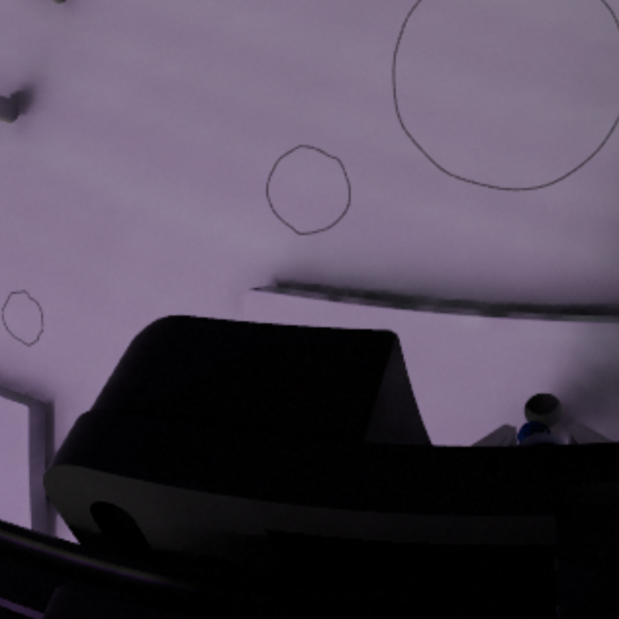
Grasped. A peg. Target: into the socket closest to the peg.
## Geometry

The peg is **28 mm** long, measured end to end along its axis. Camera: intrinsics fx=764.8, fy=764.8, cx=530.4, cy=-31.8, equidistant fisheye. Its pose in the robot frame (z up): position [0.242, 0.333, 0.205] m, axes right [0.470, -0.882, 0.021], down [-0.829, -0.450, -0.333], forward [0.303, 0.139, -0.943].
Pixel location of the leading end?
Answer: (534, 435)
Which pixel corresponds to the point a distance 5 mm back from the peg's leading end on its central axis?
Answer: (535, 441)
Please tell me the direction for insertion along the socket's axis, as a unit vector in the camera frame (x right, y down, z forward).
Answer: [-0.02, 0.33, 0.94]
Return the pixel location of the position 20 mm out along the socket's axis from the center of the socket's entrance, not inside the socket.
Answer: (547, 431)
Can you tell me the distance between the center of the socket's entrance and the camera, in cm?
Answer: 19.0 cm
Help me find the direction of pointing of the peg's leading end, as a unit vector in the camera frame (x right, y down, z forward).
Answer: [-0.07, 0.34, 0.94]
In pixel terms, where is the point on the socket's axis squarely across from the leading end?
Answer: (544, 412)
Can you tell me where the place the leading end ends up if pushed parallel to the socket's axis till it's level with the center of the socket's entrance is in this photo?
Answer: (533, 433)
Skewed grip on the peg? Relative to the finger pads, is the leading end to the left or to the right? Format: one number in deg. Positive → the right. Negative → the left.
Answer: -4.7
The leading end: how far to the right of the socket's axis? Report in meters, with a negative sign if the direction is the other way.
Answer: -0.0023
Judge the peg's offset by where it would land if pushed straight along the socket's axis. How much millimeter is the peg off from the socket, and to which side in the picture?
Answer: 2.3 mm to the left
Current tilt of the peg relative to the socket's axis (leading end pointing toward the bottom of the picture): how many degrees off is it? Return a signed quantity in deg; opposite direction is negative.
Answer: +0.4
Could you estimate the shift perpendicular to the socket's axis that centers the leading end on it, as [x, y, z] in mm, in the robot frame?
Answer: [6.3, 0.7, 0.0]
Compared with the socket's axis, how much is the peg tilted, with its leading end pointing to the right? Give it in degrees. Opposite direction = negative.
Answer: -3.0
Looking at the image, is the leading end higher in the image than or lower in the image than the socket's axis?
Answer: lower
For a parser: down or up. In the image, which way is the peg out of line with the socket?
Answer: down
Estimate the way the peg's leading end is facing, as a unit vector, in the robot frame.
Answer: [-0.03, 0.04, -1.00]
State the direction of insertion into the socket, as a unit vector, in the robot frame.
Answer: [0.00, 0.00, -1.00]
